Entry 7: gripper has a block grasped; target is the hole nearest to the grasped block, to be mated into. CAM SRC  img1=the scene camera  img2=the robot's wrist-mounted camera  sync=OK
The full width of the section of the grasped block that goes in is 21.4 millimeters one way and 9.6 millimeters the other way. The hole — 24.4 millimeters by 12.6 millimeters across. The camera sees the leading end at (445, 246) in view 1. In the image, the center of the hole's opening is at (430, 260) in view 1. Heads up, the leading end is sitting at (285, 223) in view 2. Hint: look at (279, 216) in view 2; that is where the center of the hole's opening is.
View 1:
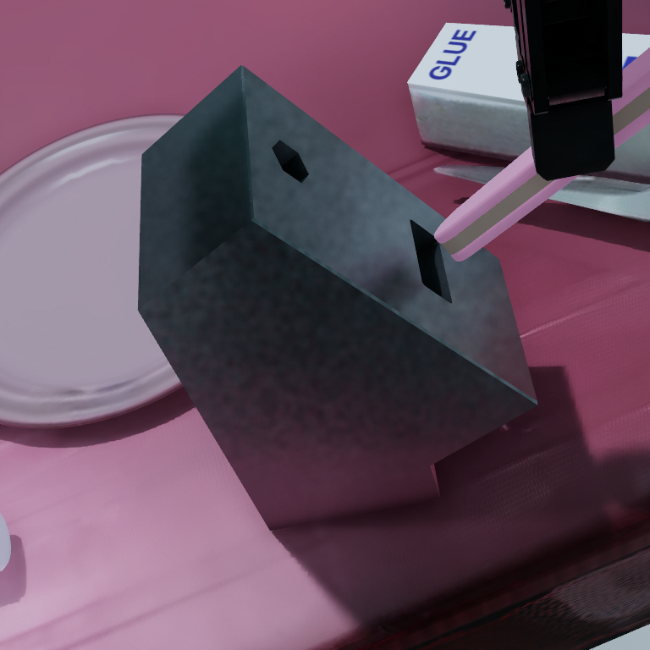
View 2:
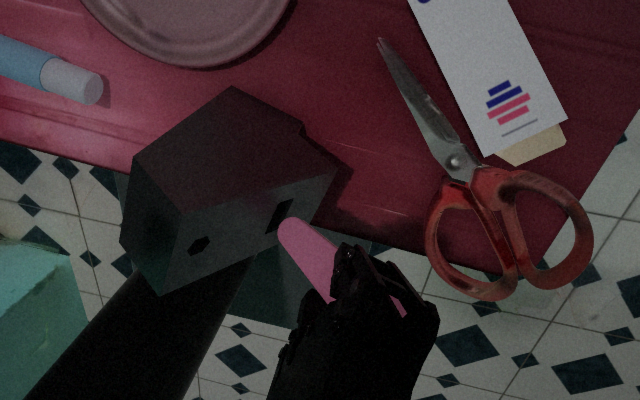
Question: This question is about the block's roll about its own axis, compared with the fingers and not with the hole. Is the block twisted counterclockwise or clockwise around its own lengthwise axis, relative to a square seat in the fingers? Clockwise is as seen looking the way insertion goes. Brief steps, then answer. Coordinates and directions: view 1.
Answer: Across its leading end, its midline runs from (433, 233) to (457, 259)
Square in the fingers, that would run from (432, 236) to (457, 256)
So it's rolled about 19° clockwise
Answer: clockwise
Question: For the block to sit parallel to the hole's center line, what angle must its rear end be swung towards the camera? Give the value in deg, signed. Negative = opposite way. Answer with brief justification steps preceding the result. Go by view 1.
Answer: If it were straight, the block would be seen about 68° from end-on
It's seen about 67° from end-on
Its rear end leans 68 - 67 = 1° towards the camera, so its leading end points away from the camera
Answer: -1
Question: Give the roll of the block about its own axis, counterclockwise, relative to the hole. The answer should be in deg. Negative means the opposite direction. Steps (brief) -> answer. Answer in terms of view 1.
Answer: Across its leading end, its midline runs from (433, 233) to (457, 259)
Matched to the hole, that would run from (433, 238) to (457, 253)
So it's rolled about 31° clockwise
Answer: -31
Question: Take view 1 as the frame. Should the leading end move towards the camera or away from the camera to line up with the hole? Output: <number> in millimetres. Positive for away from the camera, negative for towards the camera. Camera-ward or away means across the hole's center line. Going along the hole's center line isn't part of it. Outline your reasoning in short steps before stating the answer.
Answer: View 1: leading end at (445, 246), hole at (430, 260)
View 2: leading end at (285, 223), hole at (279, 216)
Let g be the gap along the axis, d the offset away from view 1's camera, and s the offset downward in view 1
s ≈ -1.0 mm
In view 1 it looks 5.3 mm out along the axis: 0.92 g + 0.39 d = 5.3
In view 2 it looks -0.3 mm across the axis (right is positive): 1.0 d - 0.02 s = -0.3
Solving: g = 5.9 mm, d = -0.3 mm
Answer: +0.3
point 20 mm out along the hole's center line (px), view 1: (489, 220)
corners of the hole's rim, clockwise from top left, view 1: (409, 218), (438, 239), (452, 305), (422, 284)
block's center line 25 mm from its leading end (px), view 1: (517, 189)
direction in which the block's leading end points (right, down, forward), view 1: [-0.67, 0.54, 0.51]
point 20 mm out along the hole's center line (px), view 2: (302, 240)
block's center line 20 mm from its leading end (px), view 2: (308, 247)
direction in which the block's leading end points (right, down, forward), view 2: [-0.65, -0.62, 0.43]
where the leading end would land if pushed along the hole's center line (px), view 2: (278, 216)
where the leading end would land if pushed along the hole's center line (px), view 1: (428, 258)
